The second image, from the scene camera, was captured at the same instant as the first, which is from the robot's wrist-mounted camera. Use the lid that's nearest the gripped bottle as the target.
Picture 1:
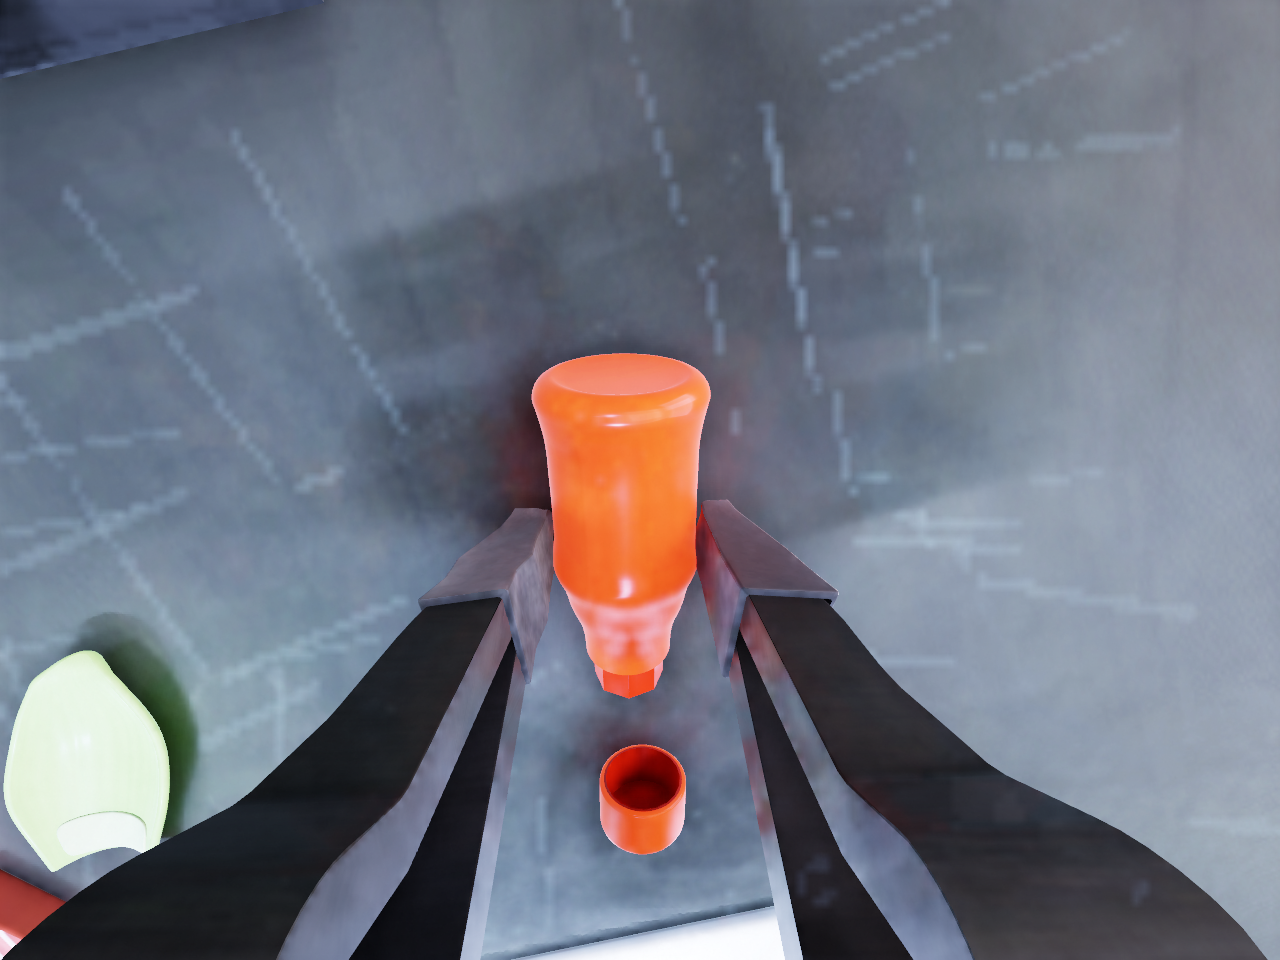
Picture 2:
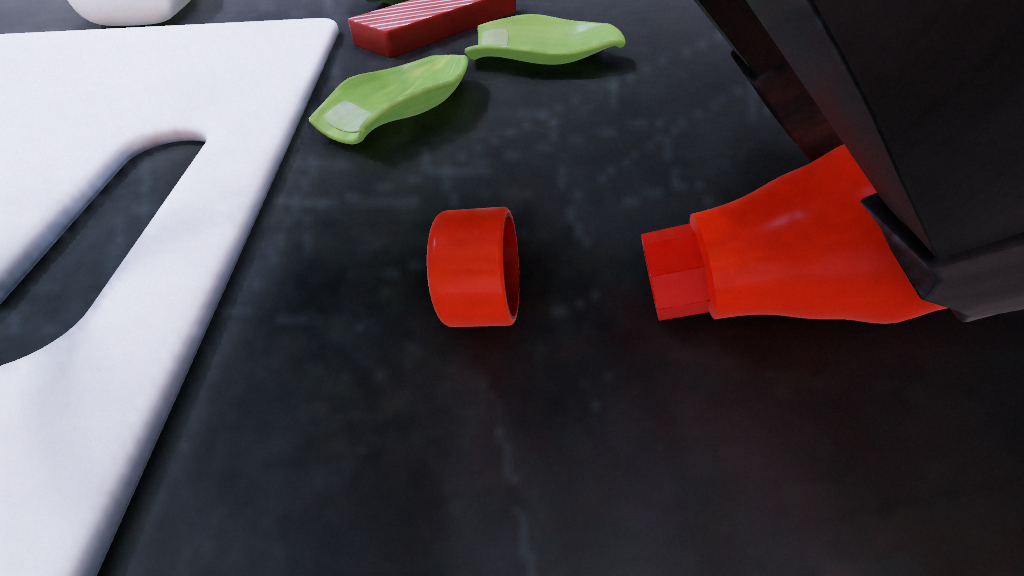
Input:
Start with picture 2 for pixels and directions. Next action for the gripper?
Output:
Swing the gripped bottle's rear end 10° toward the bottom of the picture and 7° further from the camera, pivoting on its leading end. Shift the gripped bottle 0.0030 m toward the top of the picture and 0.0074 m nearer to the camera. Then guide it straight in.
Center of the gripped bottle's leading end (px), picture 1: (629, 669)
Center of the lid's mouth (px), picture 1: (642, 776)
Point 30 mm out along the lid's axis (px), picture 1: (644, 667)
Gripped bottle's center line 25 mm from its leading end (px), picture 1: (626, 587)
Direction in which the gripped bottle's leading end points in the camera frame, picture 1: [0.01, 0.88, 0.48]
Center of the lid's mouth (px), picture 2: (511, 266)
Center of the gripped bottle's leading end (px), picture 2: (649, 277)
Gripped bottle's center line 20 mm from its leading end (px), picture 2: (770, 252)
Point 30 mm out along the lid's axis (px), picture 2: (694, 257)
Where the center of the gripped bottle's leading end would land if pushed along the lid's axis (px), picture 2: (518, 282)
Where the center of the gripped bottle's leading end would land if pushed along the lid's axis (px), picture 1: (628, 752)
